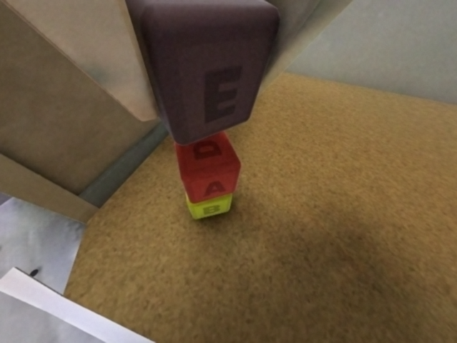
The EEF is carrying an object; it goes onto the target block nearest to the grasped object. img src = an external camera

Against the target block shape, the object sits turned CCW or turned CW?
CCW

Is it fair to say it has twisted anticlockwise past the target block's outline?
Yes

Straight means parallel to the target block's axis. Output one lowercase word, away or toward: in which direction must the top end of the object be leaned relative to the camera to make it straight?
away

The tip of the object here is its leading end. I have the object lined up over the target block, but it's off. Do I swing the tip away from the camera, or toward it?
Toward the camera.

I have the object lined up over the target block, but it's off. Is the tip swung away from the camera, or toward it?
Away from the camera.

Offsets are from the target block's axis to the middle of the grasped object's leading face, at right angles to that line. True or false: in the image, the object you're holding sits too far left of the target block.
True

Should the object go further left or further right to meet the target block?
right

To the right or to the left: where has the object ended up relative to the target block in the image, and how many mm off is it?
To the left, 2 mm

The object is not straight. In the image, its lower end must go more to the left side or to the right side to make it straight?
right

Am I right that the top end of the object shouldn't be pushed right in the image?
Yes

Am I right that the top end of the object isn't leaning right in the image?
No

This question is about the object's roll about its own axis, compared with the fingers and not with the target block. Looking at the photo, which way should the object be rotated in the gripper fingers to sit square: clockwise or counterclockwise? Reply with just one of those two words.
clockwise

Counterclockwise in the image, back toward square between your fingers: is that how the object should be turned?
No

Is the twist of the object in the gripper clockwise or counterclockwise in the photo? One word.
counterclockwise
